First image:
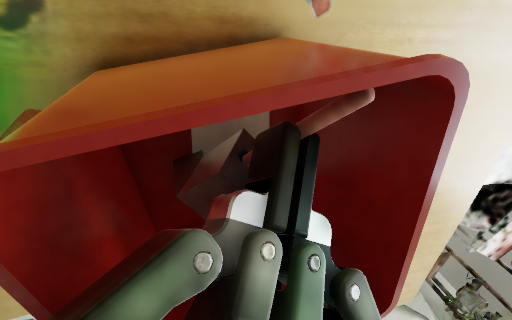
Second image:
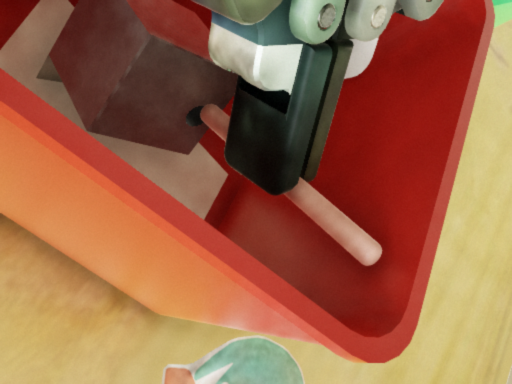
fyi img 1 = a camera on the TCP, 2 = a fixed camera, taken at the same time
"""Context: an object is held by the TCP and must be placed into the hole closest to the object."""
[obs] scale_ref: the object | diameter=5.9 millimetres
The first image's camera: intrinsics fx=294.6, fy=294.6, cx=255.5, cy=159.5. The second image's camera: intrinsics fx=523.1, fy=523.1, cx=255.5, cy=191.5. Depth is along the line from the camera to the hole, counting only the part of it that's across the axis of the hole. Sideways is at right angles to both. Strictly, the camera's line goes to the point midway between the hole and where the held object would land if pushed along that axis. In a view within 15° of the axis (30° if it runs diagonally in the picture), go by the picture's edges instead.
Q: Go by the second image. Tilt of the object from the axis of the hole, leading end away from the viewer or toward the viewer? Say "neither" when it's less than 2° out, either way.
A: neither
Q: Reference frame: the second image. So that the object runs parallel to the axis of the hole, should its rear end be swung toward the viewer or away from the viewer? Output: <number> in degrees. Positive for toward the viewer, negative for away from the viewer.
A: 0
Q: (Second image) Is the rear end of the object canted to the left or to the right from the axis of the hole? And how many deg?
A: Right, 11°
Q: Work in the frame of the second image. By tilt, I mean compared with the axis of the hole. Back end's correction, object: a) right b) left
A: b
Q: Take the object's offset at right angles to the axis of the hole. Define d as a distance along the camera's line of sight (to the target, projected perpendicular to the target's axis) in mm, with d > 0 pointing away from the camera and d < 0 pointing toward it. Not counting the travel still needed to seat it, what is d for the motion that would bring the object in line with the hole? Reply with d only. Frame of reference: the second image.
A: 2.7
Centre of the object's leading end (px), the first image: (246, 161)
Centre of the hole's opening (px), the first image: (244, 156)
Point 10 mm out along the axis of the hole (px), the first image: (258, 147)
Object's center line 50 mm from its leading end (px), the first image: (329, 114)
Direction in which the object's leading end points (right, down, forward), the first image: [-0.55, 0.31, 0.77]
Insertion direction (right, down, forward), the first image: [-0.67, 0.37, 0.64]
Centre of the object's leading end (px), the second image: (206, 110)
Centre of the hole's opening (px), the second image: (197, 116)
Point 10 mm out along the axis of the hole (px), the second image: (212, 138)
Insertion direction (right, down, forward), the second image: [-0.49, -0.71, 0.51]
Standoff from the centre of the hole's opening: 2.2 mm
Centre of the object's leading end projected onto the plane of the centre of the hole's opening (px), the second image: (202, 105)
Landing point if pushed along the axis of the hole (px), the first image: (243, 163)
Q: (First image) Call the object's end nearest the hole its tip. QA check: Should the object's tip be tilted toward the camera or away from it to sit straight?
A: The tip should be tilted 11° toward the camera.
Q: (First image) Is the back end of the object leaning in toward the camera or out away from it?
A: toward
